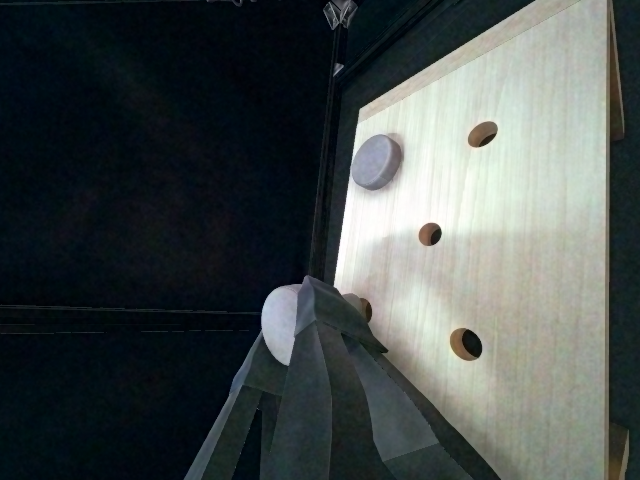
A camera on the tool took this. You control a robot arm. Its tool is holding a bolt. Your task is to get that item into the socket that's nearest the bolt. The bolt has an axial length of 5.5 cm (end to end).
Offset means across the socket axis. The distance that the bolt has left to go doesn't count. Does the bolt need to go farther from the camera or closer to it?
Closer to the camera, by 1.9 mm.
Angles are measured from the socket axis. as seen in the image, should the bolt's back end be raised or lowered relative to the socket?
it should be raised.
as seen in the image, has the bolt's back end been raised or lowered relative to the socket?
it's been lowered.
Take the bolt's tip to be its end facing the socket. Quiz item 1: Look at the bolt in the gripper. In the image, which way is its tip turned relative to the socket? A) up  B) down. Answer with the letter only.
A
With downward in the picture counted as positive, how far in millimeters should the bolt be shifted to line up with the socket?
+3.5 mm
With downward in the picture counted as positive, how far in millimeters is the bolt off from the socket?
-3.5 mm
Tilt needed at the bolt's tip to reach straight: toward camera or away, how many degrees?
Toward, 13°
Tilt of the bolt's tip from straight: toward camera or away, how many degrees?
Away, 13°
